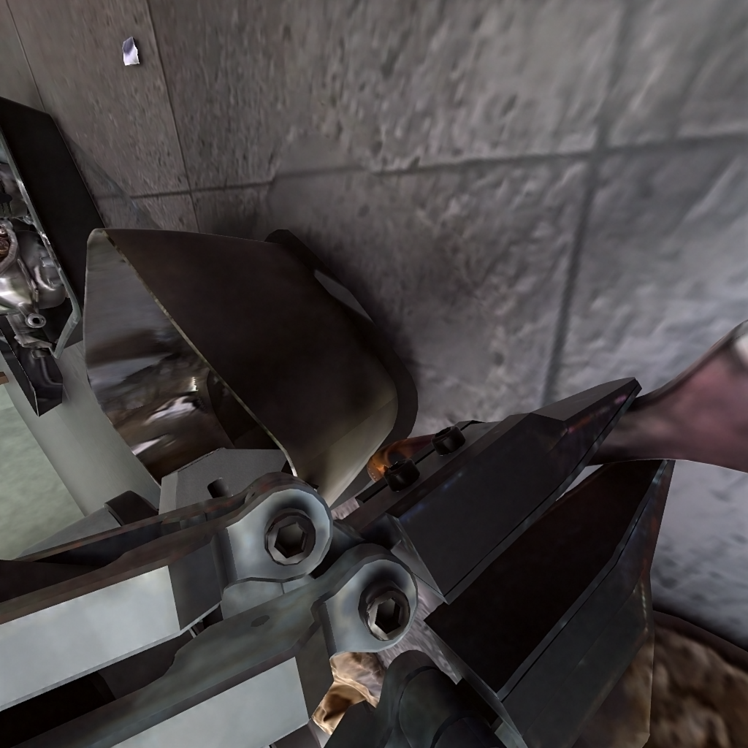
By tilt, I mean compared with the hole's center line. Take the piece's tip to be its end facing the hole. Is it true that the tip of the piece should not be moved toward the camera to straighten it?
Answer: No
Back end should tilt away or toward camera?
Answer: away
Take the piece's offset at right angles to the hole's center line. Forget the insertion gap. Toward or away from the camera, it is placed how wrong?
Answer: Too far away from the camera
